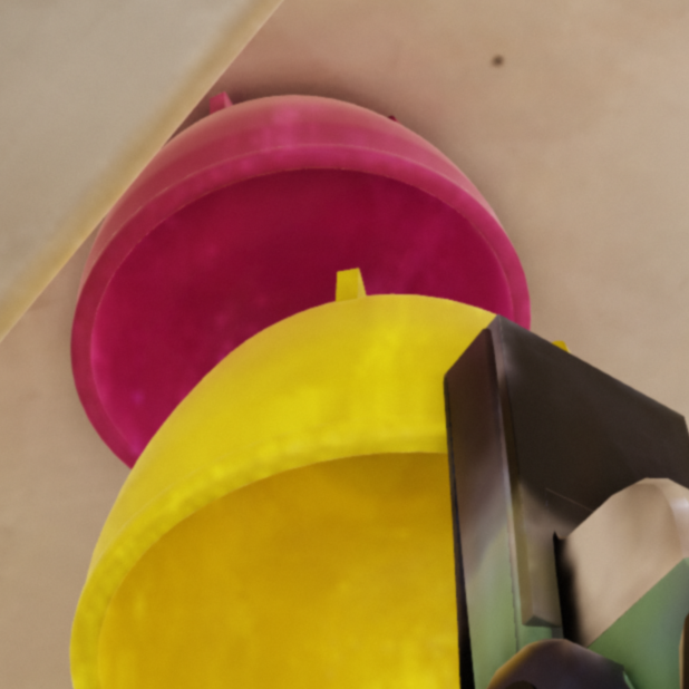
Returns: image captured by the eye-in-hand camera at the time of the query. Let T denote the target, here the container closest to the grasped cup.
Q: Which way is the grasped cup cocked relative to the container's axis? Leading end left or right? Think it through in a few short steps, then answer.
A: Leading end at [389, 424]
30 mm back along its center line: [398, 636]
If it were straight, that would be at [438, 631]
The difference has a component of 40.9 px left
At about 10.64 px/mm, that's 40.9 / 10.64 = 3.8 mm
Its rear end leans asin(3.8 / 30) = 7° that way, so its leading end points right
=> Right
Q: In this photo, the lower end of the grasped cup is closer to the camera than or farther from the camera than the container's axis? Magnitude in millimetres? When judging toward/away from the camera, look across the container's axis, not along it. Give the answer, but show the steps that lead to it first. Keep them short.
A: Leading end at [389, 424], container at [309, 352]
Gap along the axis ≈ 23.2 mm
Pushed straight in, it lands at [361, 305]
Its miss has a component of 35.6 px closer to the camera
Scale that way ≈ 6.23 px/mm
Offset = 35.6 / 6.23 = 5.7 mm
=> Closer, 5.7 mm
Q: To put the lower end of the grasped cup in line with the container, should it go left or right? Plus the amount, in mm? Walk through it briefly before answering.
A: Leading end at [389, 424], container at [309, 352]
Gap along the axis ≈ 23.2 mm
Pushed straight in, it lands at [361, 305]
Its miss has a component of 59.8 px right
Scale that way ≈ 7.89 px/mm
Offset = 59.8 / 7.89 = 7.6 mm
=> Left, 7.6 mm
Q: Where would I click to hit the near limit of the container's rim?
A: [270, 173]
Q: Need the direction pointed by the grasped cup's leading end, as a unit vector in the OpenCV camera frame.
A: [-0.08, -0.55, 0.83]
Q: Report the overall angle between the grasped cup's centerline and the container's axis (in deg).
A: 7 deg
